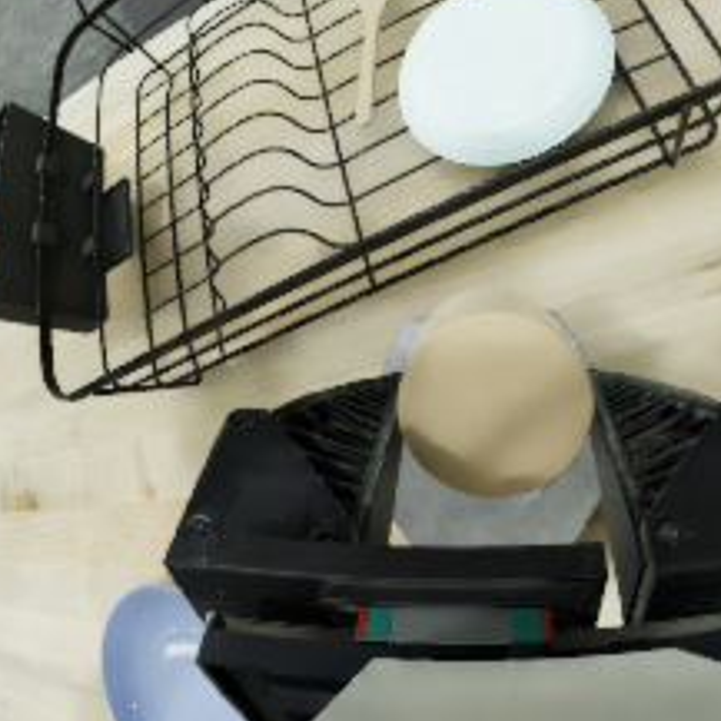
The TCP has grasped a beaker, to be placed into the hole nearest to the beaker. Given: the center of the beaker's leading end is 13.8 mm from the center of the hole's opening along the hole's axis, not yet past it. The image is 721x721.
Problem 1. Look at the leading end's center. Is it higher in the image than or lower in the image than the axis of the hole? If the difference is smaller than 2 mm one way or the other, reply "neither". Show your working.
Leading end at (490, 362), hole at (489, 444)
Gap along the axis ≈ 13.8 mm
Pushed straight in, it lands at (490, 358)
Its miss has a component of 85.4 px up in the image
Scale that way ≈ 2.43 px/mm
Offset = 85.4 / 2.43 = 35.1 mm
Answer: higher

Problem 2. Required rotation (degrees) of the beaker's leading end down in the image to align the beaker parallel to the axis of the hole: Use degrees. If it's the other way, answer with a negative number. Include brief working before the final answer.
Leading end at (490, 362)
50 mm back along its center line: (495, 403)
If it were straight, that would be at (493, 379)
The difference has a component of 24.2 px down in the image
At about 3.28 px/mm, that's 24.2 / 3.28 = 7.4 mm
Its rear end leans asin(7.4 / 50) = 9° that way, so its leading end points up in the image
Answer: 9

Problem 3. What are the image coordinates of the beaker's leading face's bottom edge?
(490, 433)

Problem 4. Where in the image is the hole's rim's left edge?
(414, 443)

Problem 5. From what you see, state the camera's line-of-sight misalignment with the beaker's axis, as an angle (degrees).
14 deg

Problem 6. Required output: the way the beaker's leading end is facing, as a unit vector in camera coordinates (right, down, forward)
[-0.03, -0.11, 0.99]
